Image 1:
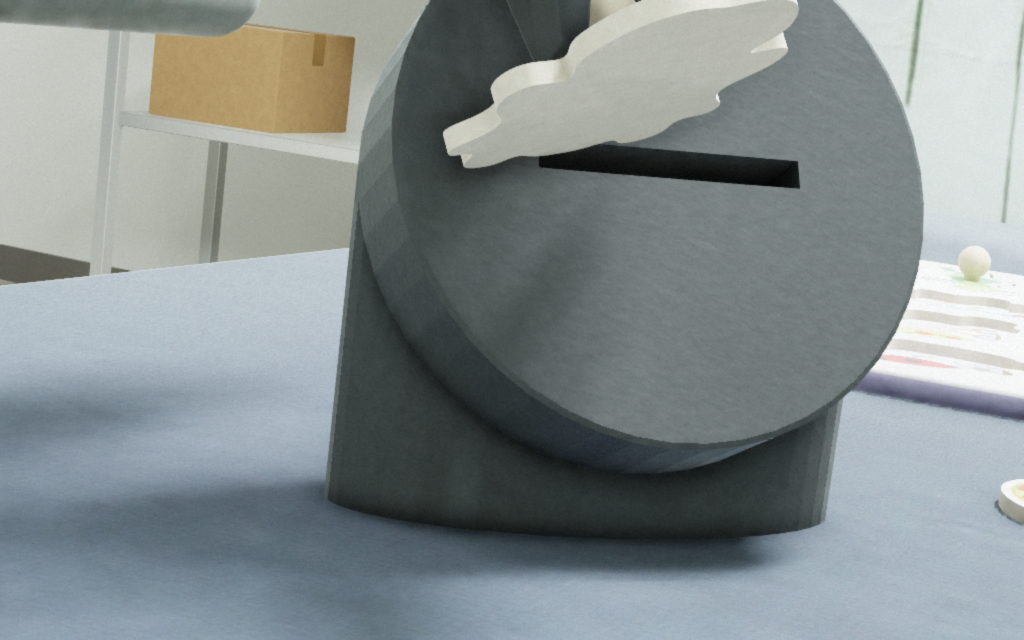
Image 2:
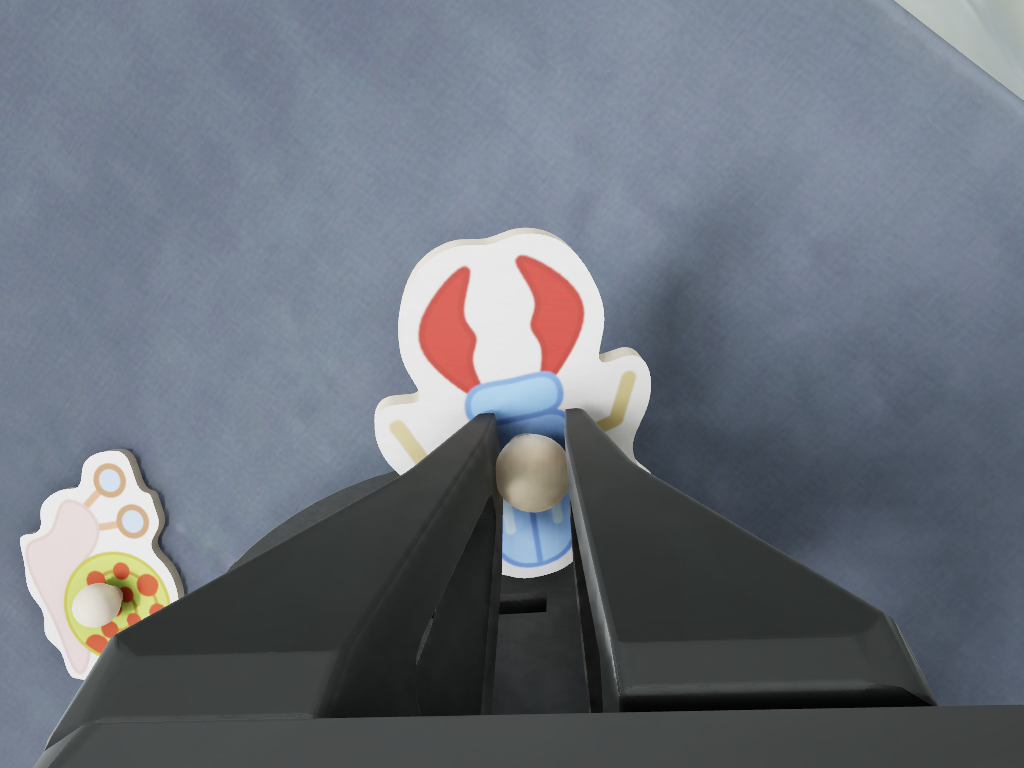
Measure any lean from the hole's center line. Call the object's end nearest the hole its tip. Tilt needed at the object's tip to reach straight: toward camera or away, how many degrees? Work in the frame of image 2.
Away, 2.0°
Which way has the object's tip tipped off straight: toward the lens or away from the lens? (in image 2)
Toward the lens, by 2.0°.
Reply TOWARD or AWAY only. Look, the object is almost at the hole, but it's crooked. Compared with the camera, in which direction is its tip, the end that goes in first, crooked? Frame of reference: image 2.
TOWARD
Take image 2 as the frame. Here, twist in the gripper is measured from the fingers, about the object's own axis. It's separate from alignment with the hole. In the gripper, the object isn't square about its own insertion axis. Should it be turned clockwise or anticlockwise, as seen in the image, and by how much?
clockwise, 12.9°
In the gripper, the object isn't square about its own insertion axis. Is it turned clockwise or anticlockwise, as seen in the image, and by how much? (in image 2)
anticlockwise, 12.9°
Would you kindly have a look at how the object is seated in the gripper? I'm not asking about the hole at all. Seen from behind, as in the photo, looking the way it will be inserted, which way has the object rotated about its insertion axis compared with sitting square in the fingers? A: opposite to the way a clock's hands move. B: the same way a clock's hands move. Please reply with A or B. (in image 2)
A
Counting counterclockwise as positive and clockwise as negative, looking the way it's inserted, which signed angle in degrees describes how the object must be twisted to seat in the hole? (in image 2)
-13.9°
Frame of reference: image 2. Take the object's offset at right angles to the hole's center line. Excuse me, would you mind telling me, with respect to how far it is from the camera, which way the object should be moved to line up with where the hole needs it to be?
Farther from the camera
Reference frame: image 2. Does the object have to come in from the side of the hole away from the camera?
No
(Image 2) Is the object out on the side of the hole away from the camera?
No
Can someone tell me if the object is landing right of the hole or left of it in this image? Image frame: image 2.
It's landing right of it.
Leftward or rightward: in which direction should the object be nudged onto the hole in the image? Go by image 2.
Leftward
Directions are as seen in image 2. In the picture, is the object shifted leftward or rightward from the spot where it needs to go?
It's shifted rightward.
